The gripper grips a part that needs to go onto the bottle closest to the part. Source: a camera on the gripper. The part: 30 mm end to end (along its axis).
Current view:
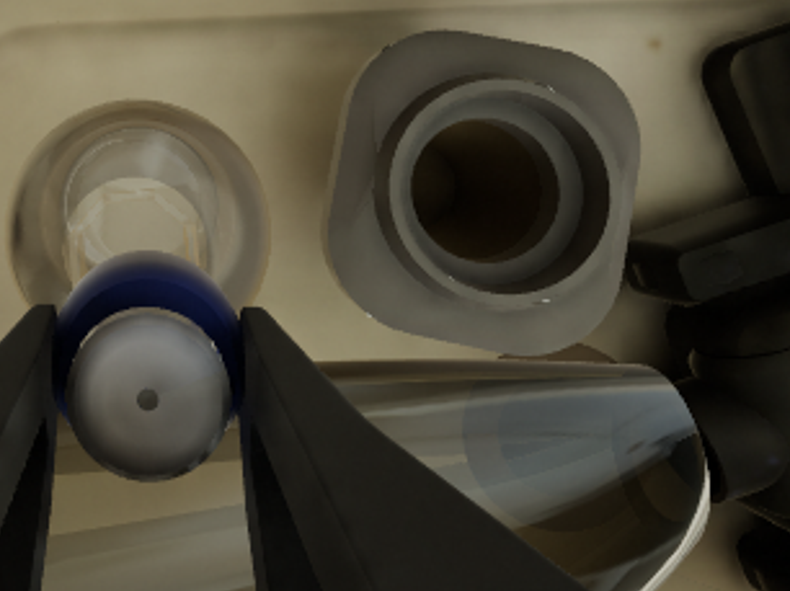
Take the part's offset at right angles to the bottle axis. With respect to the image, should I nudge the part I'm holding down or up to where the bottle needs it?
up
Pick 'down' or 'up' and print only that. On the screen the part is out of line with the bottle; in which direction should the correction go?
up
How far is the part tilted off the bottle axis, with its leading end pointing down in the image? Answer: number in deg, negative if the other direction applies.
-0.5
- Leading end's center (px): (147, 340)
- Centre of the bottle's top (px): (134, 256)
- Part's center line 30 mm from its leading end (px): (147, 399)
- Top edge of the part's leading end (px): (147, 249)
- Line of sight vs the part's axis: 12.0°
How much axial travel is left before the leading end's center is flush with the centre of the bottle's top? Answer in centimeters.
Hard to tell from nearly end-on: about 0 to 0.8 cm. A side view would help.
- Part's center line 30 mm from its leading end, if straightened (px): (149, 397)
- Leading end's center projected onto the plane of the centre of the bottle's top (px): (147, 334)
